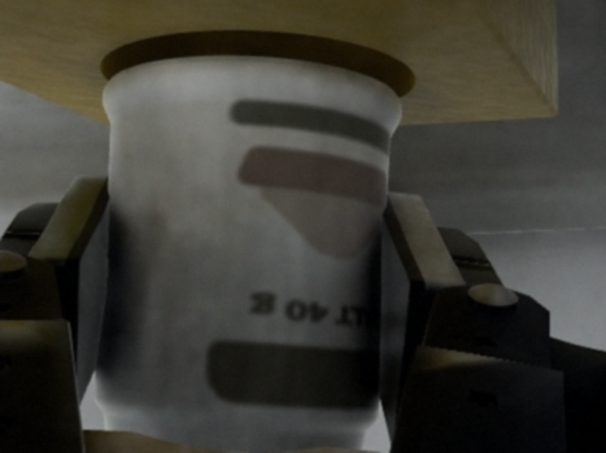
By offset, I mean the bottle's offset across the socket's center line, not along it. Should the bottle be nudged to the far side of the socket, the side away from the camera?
No
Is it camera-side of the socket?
No.
